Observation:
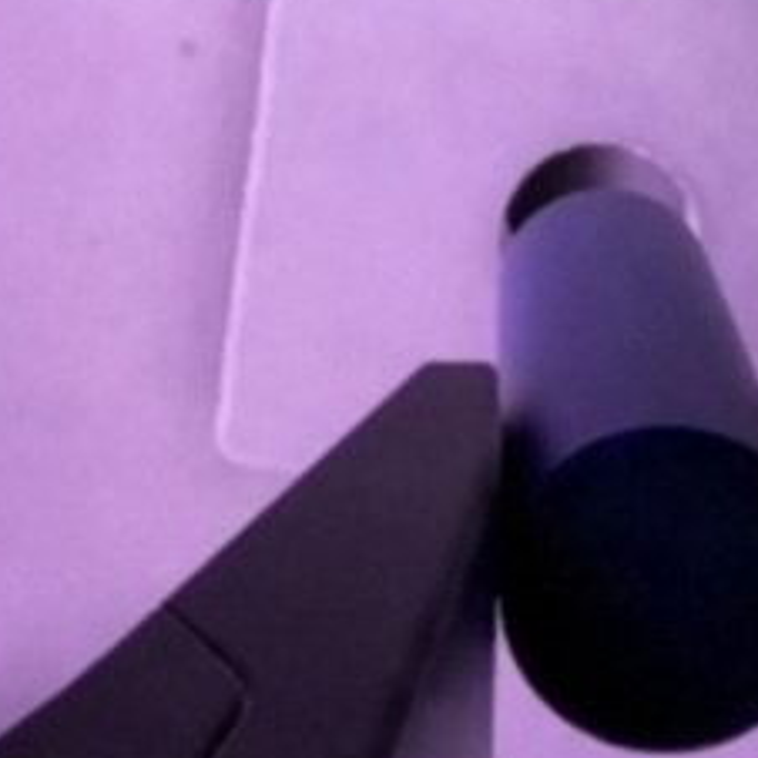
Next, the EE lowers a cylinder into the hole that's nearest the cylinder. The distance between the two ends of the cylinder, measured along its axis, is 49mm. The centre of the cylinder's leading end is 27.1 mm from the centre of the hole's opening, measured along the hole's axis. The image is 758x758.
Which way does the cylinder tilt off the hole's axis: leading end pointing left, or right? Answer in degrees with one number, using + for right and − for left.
-1
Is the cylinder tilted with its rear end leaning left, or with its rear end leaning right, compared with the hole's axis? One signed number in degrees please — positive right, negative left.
+1
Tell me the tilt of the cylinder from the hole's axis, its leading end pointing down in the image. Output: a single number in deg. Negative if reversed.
0
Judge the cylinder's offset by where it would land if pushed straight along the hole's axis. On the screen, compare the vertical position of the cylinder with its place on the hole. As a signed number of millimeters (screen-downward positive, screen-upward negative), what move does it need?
+3.0 mm
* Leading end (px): (604, 295)
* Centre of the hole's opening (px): (599, 240)
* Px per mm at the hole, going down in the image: 11.4
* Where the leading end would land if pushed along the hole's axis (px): (593, 206)
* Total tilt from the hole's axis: 1 deg
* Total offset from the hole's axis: 0.0030 m
